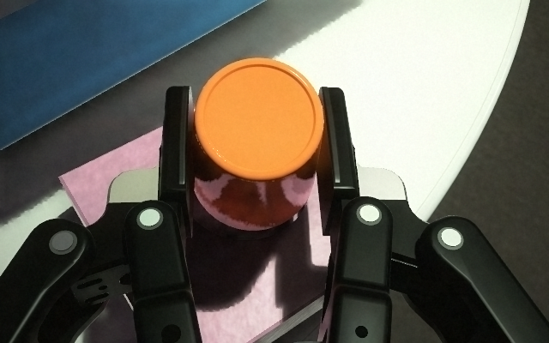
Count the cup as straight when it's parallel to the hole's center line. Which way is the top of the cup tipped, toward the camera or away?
toward
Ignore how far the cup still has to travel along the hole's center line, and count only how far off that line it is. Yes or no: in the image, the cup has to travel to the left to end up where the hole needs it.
Yes
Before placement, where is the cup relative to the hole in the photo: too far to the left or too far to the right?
It's too far to the right.
